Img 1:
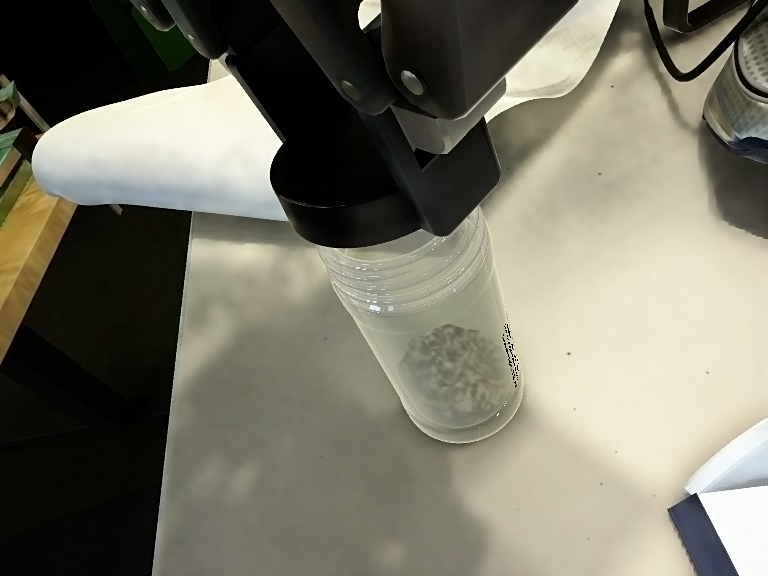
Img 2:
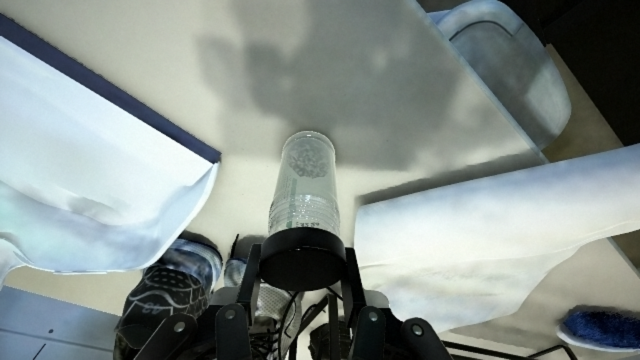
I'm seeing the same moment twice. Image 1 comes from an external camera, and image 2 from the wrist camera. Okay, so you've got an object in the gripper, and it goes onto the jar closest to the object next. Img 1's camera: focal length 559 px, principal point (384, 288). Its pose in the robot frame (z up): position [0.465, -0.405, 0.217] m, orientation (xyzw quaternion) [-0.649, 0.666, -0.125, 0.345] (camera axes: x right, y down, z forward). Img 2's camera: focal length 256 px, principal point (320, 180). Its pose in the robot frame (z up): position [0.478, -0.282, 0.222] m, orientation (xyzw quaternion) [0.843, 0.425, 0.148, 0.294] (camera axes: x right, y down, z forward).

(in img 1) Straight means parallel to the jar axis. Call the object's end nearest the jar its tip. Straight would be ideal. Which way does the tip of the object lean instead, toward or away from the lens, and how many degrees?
Toward the lens, 5°
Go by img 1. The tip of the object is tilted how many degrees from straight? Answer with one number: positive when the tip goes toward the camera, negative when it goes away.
+5°
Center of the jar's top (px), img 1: (389, 206)
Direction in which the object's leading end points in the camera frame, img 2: [-0.05, -0.68, 0.73]
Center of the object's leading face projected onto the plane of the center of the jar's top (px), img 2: (303, 240)
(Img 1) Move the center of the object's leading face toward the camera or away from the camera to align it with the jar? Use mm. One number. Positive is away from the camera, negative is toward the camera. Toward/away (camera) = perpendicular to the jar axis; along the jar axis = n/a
0
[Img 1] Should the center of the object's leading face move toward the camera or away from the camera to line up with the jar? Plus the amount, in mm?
0 mm
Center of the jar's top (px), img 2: (303, 240)
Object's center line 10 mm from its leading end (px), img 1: (367, 149)
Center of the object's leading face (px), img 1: (379, 182)
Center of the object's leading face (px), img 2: (303, 252)
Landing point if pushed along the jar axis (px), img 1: (388, 206)
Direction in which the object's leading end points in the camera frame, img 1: [0.29, 0.68, 0.67]
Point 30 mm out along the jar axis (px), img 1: (351, 112)
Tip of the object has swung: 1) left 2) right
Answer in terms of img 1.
1
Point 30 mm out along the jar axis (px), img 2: (300, 286)
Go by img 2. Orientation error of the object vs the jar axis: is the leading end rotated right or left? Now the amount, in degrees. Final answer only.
Left, 3°
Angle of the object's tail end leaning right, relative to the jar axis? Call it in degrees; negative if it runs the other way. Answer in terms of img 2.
3
